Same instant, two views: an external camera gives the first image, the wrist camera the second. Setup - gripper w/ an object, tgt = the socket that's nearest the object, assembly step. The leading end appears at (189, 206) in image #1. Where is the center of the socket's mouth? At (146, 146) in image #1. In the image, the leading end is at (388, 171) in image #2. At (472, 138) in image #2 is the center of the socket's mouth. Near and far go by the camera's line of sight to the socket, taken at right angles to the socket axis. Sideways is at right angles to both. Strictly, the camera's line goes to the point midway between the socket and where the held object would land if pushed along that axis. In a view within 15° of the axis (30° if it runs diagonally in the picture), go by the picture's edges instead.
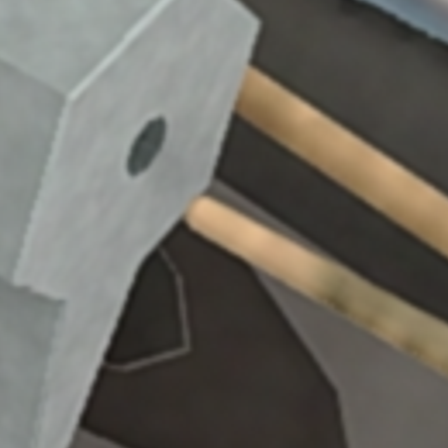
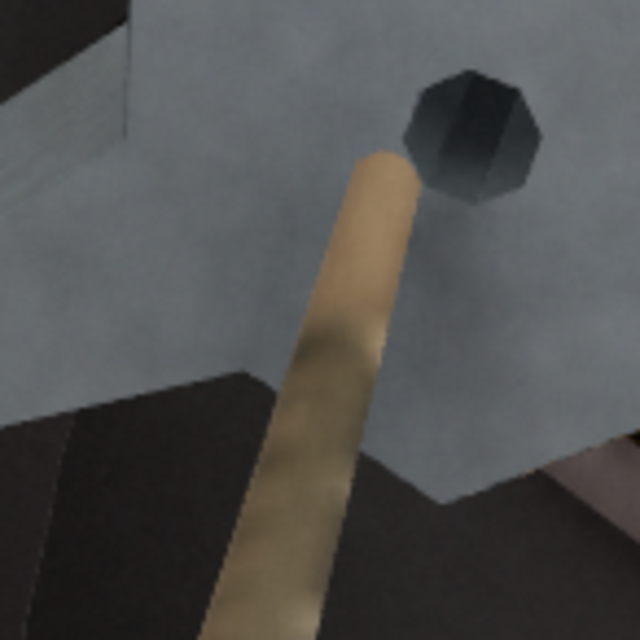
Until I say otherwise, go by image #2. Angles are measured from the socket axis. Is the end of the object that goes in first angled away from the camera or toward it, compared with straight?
toward
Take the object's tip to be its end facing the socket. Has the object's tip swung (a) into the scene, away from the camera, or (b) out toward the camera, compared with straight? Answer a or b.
b
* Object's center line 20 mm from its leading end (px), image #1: (382, 314)
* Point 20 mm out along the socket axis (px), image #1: (325, 247)
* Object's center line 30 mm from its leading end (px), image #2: (266, 604)
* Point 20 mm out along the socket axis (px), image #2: (409, 293)
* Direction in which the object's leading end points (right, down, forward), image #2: [0.13, -0.63, 0.77]
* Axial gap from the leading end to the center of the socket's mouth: 6.9 mm
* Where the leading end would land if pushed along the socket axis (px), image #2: (410, 123)
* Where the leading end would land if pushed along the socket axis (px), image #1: (130, 172)
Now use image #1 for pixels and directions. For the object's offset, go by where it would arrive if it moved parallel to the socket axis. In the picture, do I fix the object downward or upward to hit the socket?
Fix it upward in the picture.
